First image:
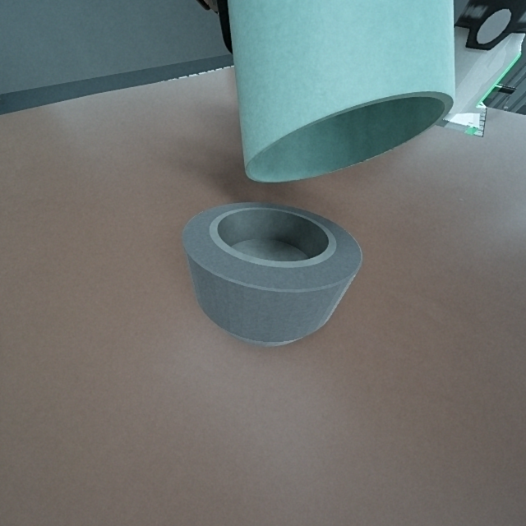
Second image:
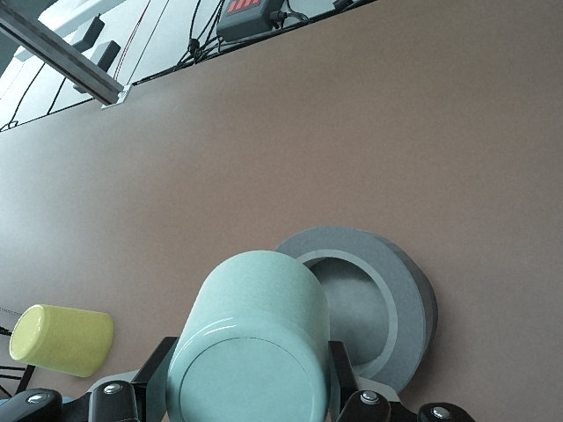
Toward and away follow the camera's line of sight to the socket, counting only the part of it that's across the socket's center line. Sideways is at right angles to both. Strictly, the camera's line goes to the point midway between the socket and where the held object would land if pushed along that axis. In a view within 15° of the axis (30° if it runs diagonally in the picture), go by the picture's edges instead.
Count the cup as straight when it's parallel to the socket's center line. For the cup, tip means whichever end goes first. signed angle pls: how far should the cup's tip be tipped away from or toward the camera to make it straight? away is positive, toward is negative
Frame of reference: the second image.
-19.8°
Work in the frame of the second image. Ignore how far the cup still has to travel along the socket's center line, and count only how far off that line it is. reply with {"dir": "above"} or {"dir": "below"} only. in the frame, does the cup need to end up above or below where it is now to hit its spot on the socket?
{"dir": "below"}
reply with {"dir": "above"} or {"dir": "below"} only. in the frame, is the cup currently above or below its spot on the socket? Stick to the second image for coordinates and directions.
{"dir": "above"}
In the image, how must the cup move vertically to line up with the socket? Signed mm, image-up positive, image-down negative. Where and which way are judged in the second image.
-13.8 mm
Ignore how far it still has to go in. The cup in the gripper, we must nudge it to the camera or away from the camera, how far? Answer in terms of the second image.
To the camera, 18.9 mm.
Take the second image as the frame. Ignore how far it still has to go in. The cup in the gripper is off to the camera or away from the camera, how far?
Away from the camera, 18.9 mm.
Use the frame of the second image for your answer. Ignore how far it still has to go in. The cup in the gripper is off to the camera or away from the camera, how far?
Away from the camera, 18.9 mm.
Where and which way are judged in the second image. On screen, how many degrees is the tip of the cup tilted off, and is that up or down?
19.8°, up
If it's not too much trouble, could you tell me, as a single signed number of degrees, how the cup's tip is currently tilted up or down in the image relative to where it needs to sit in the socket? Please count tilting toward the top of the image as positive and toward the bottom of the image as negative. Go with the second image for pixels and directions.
+19.8°
